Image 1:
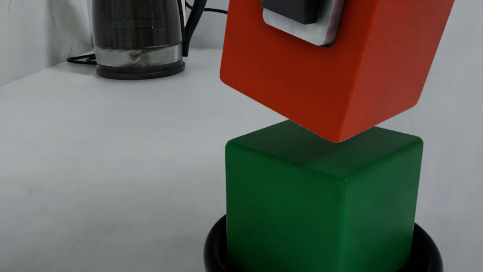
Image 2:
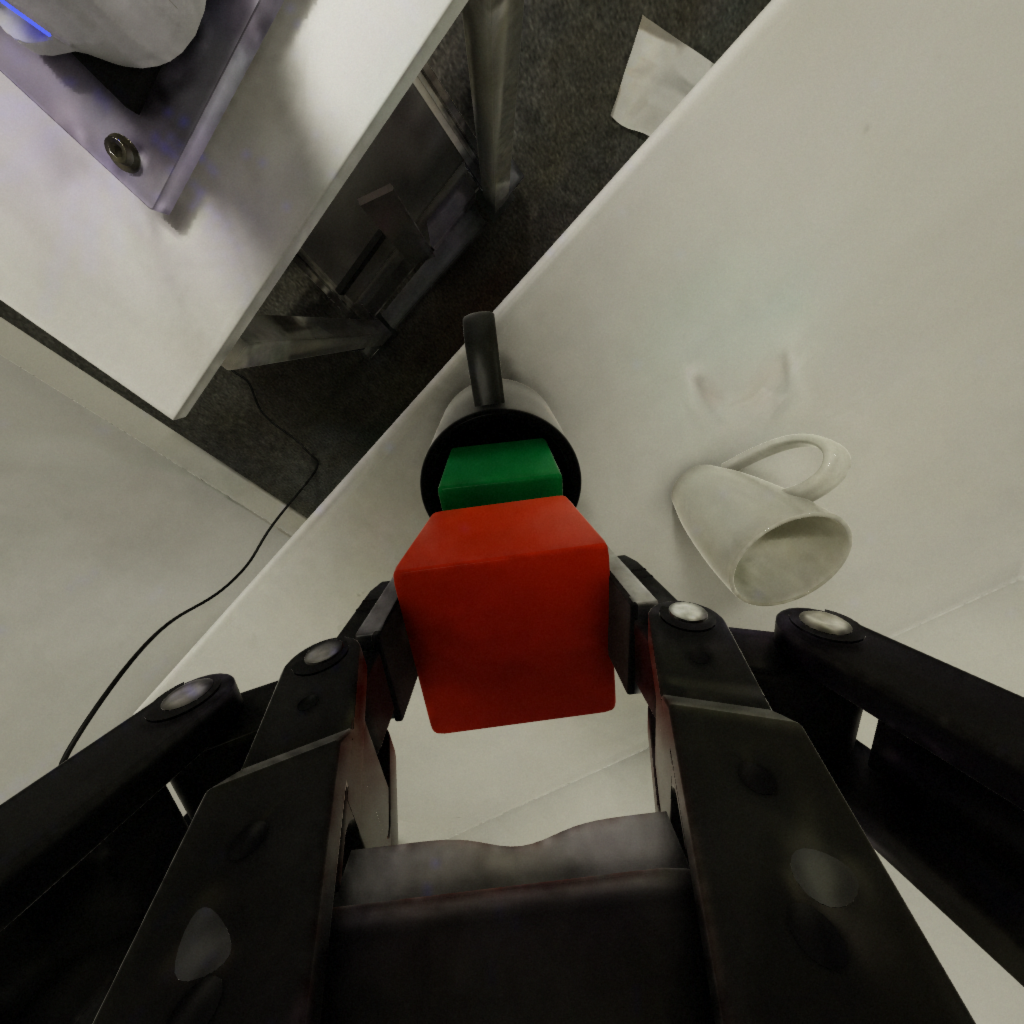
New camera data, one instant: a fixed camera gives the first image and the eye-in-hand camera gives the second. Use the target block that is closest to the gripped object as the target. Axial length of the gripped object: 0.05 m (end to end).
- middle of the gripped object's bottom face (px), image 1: x=319, y=94
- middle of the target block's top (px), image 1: x=324, y=138
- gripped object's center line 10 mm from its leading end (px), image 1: x=325, y=66
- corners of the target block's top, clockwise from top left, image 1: x=222, y=140, x=311, y=109, x=426, y=136, x=344, y=180
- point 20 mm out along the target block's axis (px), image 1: x=326, y=81
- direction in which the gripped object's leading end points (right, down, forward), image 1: [-0.14, 0.86, 0.49]
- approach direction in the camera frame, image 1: [0.02, 0.94, 0.33]
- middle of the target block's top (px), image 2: x=506, y=534
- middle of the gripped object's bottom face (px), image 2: x=507, y=562
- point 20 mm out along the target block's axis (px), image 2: x=508, y=563
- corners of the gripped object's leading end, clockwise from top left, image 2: x=432, y=511, x=565, y=493, x=574, y=607, x=455, y=623
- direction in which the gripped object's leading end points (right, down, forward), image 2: [-0.04, -0.28, 0.96]
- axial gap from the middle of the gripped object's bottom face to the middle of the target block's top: 15.1 mm
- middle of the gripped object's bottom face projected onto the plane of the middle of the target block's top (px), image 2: x=506, y=540
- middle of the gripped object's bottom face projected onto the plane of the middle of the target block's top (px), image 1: x=317, y=136
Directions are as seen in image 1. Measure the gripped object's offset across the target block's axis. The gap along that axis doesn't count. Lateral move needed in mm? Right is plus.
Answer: 2.4 mm
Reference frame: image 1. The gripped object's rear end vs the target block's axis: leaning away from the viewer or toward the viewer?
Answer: toward
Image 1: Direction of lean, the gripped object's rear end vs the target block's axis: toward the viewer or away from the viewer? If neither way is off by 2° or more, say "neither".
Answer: toward
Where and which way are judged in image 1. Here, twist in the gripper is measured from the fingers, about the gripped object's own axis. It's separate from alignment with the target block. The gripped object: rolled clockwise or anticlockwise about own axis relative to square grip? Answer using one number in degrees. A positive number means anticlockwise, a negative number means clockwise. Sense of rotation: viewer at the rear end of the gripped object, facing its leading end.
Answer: +1
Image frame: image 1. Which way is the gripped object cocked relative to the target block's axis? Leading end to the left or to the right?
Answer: left
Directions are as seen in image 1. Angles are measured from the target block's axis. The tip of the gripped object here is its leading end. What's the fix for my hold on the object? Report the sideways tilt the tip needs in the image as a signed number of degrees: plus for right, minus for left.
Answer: 11°
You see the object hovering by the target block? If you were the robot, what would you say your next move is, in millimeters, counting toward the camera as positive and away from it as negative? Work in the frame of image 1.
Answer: +2.1 mm
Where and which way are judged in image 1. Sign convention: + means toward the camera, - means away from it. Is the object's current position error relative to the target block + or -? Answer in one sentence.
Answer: The error is -.
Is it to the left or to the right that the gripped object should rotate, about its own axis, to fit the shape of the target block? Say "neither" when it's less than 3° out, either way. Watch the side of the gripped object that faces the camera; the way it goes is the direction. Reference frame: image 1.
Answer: neither
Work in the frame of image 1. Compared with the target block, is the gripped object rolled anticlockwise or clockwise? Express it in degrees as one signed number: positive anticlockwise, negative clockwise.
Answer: +1
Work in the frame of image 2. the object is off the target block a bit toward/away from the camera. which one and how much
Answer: away, 3.2 mm
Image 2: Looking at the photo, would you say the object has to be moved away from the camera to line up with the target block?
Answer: No
